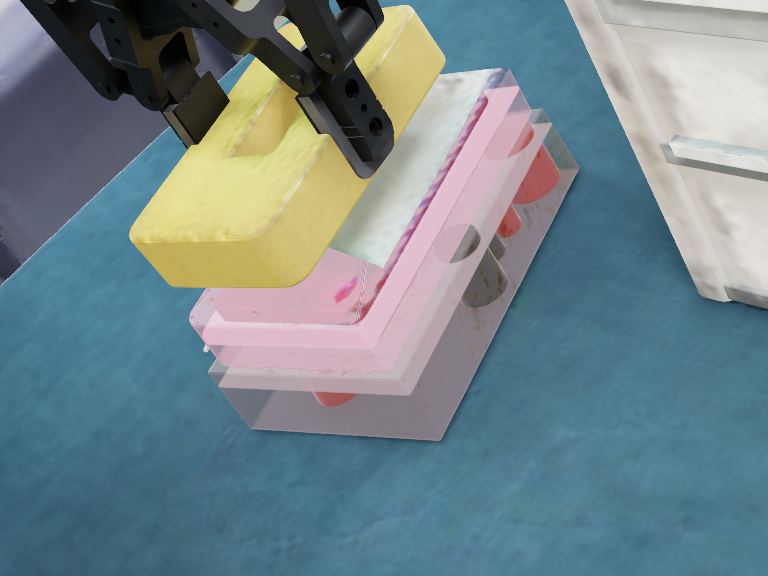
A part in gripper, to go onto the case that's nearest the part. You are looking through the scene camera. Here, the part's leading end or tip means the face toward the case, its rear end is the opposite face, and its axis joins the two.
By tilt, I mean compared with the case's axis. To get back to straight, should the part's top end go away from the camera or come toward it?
Toward
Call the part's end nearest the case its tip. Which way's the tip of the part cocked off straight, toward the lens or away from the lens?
Toward
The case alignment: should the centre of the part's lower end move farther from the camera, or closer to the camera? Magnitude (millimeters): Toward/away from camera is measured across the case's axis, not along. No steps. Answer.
2.6 mm closer
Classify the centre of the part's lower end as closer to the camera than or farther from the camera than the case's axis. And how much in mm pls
2.6 mm farther
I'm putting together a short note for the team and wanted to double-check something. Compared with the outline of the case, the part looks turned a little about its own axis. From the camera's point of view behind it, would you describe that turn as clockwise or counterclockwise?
Clockwise
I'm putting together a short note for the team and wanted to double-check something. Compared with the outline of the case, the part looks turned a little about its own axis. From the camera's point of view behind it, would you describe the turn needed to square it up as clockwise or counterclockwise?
Counterclockwise
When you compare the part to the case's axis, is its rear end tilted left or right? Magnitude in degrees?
4 deg left
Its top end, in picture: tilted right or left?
left
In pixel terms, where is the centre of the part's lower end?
[309, 171]
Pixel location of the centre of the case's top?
[346, 192]
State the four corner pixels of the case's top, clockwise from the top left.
[336, 82], [510, 64], [359, 328], [177, 325]
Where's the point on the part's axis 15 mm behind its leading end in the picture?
[285, 140]
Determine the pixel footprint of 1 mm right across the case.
2.8
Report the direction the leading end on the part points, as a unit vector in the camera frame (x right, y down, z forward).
[0.51, 0.67, 0.54]
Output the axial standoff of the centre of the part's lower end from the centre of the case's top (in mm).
14.1
